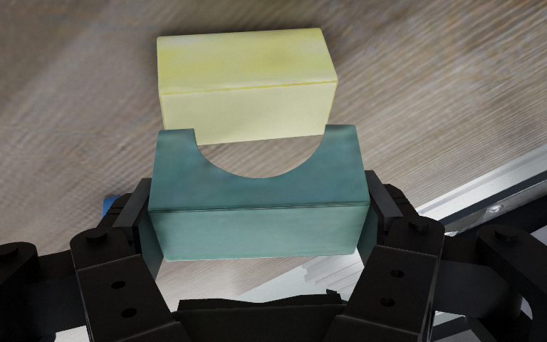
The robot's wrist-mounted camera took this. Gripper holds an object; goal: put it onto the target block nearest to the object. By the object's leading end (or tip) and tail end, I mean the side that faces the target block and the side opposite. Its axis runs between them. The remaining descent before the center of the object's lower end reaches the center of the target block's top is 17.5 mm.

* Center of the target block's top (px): (249, 117)
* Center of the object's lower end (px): (257, 157)
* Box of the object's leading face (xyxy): [156, 123, 355, 186]
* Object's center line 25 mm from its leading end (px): (259, 221)
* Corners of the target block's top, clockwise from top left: (155, 94), (339, 80), (326, 136), (167, 150)
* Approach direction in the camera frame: [-0.16, -0.81, 0.56]
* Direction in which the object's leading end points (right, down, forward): [-0.04, -0.79, 0.61]
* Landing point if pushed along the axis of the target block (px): (250, 117)
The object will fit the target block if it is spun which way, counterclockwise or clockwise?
clockwise
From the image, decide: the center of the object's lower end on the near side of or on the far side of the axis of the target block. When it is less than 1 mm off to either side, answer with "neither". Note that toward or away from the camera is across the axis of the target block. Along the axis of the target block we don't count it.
neither
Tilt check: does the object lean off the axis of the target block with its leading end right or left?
Right
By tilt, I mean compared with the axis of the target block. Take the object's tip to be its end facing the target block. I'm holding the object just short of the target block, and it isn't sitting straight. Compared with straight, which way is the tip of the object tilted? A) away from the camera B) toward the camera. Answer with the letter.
A
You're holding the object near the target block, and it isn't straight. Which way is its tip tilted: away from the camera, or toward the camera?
away
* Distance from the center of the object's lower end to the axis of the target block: 0 mm
